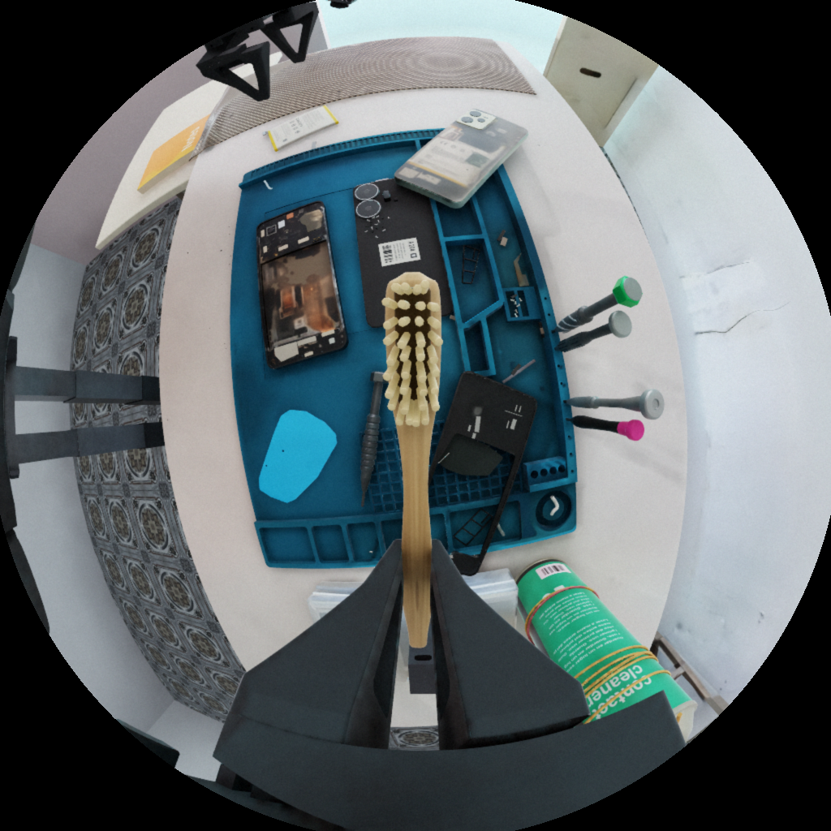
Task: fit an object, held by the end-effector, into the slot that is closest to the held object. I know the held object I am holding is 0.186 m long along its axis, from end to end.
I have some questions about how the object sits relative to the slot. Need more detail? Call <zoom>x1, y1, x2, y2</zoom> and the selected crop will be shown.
<zoom>370, 590, 490, 710</zoom>
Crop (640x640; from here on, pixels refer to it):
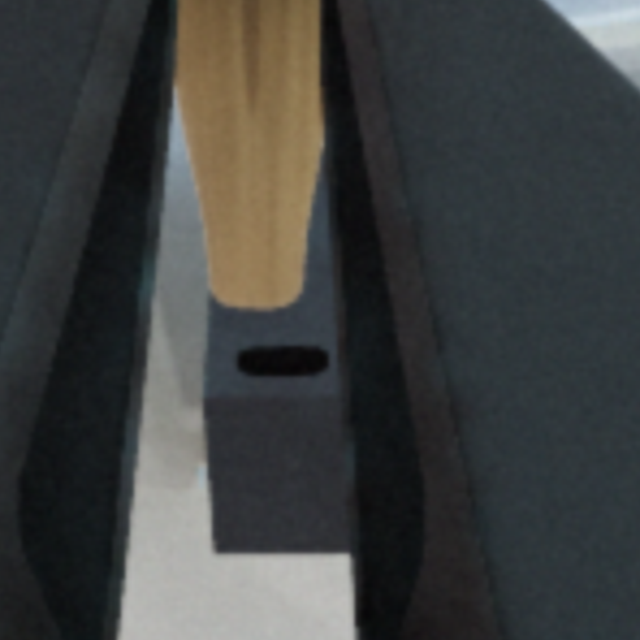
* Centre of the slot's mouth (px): [282, 361]
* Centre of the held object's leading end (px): [256, 299]
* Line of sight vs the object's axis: 18 degrees
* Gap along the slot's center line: 0.022 m
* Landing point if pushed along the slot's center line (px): [260, 412]
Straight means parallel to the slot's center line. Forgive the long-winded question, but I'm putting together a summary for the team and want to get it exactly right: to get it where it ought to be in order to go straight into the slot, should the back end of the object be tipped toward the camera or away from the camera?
Away
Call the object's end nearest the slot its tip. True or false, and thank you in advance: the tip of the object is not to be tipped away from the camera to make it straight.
True
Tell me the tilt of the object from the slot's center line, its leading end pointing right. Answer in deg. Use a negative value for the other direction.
-1
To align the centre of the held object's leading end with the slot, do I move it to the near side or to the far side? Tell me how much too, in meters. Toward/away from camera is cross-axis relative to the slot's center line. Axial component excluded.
Far side, 0.009 m
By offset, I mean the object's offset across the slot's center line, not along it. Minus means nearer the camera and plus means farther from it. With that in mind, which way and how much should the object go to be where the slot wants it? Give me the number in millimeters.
+9 mm
